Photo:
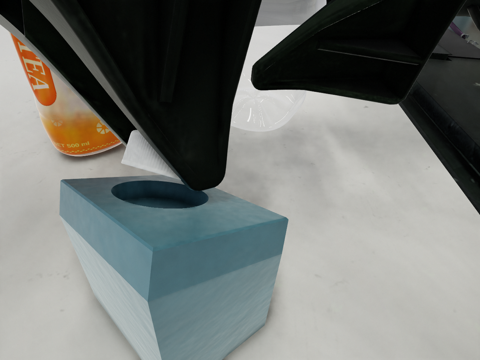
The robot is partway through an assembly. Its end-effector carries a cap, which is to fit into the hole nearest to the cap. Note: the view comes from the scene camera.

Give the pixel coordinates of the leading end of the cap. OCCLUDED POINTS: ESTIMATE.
[163, 174]
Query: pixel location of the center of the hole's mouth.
[161, 192]
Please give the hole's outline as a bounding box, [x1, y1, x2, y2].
[111, 180, 208, 208]
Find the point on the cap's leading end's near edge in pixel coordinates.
[165, 175]
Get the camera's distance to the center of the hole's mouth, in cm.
12.2 cm
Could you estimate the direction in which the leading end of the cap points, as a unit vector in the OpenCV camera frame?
[-0.27, 0.96, -0.04]
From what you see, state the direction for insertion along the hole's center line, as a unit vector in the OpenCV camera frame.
[-0.15, 0.97, 0.21]
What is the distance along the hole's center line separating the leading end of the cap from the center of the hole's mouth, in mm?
6.6
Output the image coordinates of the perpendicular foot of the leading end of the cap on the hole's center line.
[163, 175]
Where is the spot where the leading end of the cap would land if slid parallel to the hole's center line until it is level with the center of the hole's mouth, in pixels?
[161, 192]
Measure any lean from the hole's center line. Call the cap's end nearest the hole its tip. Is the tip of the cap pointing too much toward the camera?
Yes
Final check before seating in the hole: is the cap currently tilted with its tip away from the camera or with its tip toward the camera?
It is tilted with its tip 12.9° toward the camera.
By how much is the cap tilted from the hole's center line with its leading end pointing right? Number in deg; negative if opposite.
-10.1
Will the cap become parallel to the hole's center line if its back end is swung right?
No
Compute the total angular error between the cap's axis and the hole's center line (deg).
16.3
